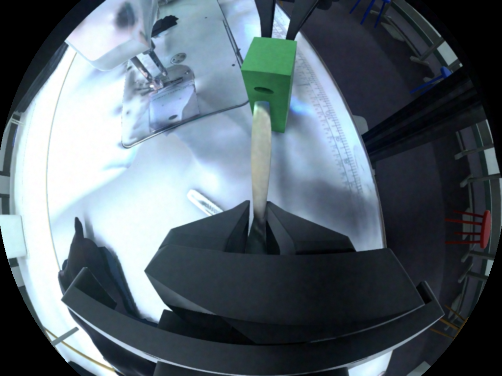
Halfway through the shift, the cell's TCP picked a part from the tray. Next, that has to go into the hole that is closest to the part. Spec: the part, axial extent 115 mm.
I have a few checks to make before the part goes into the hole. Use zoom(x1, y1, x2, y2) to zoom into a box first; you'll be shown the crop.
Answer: zoom(210, 60, 320, 170)
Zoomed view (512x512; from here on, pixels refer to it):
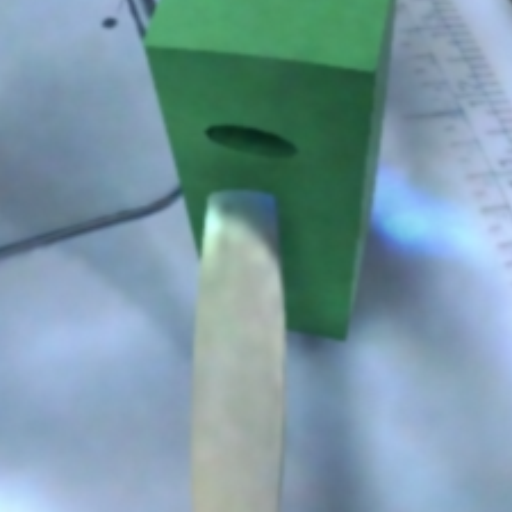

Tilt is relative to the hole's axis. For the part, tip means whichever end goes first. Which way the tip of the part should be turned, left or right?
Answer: It should be turned to the right.

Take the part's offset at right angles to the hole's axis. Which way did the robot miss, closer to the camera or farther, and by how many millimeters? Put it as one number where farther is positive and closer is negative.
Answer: +7.3 mm

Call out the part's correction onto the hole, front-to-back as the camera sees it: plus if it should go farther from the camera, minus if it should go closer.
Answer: -7.3 mm

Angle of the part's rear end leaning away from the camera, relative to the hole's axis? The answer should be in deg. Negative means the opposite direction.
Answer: -1

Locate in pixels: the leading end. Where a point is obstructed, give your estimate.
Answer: (242, 197)

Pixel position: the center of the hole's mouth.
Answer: (251, 141)

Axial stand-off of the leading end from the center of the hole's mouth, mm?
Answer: 5.3 mm

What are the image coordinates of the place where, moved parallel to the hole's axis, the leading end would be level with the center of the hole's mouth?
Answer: (249, 169)

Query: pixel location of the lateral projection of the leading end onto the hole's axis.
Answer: (243, 169)
